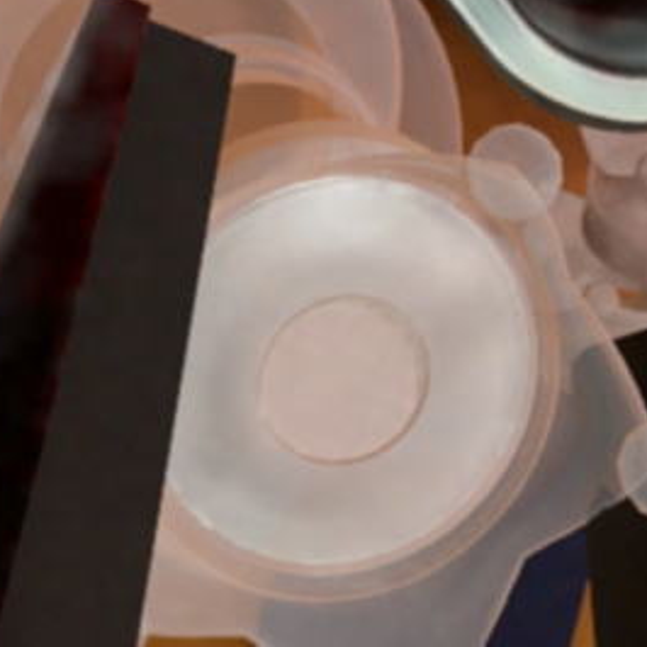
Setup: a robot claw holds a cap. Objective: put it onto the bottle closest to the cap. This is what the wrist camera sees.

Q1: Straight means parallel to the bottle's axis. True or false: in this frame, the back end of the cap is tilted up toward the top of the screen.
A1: False
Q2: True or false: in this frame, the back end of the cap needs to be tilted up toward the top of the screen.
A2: True
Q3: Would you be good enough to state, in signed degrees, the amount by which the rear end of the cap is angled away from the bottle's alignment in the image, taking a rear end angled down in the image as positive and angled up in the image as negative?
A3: +3°
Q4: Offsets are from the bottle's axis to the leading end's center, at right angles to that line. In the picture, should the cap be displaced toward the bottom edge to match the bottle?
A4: No
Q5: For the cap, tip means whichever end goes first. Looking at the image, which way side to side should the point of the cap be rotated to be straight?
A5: Left
